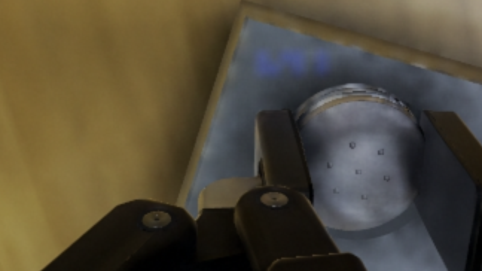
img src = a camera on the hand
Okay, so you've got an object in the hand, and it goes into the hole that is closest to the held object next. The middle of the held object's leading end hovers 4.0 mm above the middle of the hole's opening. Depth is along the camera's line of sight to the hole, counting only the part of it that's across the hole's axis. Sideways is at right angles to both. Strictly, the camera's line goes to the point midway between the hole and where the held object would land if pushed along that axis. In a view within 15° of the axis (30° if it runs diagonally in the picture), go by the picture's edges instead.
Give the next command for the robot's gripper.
Move the object 0.0076 m to the far side. Then guide it straight in.

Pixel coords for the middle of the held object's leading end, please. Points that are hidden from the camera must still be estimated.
(349, 149)

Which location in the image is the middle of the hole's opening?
(362, 169)

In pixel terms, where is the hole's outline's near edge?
(330, 101)

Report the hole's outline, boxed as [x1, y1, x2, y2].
[282, 93, 443, 239]

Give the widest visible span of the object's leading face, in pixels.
143 px

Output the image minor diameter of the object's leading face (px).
126 px

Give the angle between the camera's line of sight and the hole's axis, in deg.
28°

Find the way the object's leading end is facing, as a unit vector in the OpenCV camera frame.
[0.00, -0.36, 0.93]

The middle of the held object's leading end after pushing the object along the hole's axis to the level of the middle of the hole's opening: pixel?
(346, 142)

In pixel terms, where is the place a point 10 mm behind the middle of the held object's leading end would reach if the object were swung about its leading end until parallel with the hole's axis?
(359, 169)
